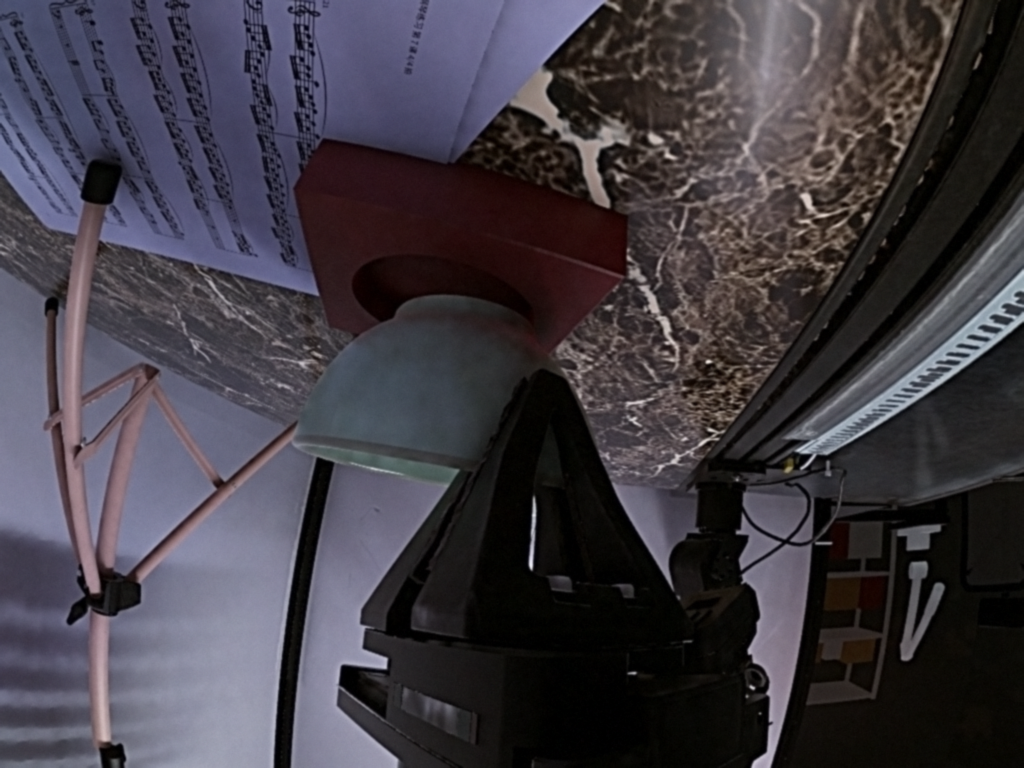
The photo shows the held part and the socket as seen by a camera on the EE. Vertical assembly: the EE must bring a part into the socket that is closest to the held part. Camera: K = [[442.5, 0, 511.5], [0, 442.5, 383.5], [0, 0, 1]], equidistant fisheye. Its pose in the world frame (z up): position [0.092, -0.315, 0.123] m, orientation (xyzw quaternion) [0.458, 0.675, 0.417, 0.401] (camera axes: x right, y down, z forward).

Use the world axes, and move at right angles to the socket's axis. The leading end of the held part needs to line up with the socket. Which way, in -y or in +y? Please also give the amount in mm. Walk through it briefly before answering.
Move right ≈ -11.0 mm, along [-0.04, 1.00, 0.00]
Move away from the camera ≈ -3.9 mm, along [1.00, 0.04, 0.00]
y: -11.0 × 1.0 + -3.9 × 0.04 = -11.2 mm
=> -y, 11.2 mm

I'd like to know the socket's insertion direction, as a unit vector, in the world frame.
[0.00, 0.00, -1.00]

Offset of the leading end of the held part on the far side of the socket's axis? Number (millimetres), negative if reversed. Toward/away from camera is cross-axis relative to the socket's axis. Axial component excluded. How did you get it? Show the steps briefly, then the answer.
Leading end at (465, 326), socket at (441, 309)
Gap along the axis ≈ 3.2 mm
Pushed straight in, it lands at (466, 319)
Its miss has a component of 4.3 px away from the camera
Scale that way ≈ 1.1 px/mm
Offset = 4.3 / 1.1 = 3.9 mm
=> 3.9

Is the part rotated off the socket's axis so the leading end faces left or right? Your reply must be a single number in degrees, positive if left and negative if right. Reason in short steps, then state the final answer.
Leading end at (465, 326)
50 mm back along its center line: (446, 447)
If it were straight, that would be at (439, 445)
The difference has a component of 7.3 px right
At about 2.64 px/mm, that's 7.3 / 2.64 = 2.8 mm
Its tail end leans asin(2.8 / 50) = 3° that way, so its leading end points left
=> 3

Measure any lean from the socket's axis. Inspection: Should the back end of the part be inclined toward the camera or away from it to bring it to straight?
The back end should be inclined 3° toward the camera.

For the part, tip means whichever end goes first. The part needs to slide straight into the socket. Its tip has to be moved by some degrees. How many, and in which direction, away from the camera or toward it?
3 degrees, away from the camera.

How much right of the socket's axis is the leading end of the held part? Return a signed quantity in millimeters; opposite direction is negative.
11.0

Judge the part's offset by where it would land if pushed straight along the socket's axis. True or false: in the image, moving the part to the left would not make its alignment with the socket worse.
True

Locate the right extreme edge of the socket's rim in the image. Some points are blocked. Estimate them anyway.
(531, 331)

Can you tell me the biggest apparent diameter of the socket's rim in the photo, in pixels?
187 px

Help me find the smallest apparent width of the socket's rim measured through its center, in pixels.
85 px

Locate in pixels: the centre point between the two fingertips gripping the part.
(541, 389)

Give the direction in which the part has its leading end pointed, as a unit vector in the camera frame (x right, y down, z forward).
[0.12, -0.95, 0.28]

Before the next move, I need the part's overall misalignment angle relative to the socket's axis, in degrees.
4°

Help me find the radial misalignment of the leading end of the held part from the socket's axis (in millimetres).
11.7 mm
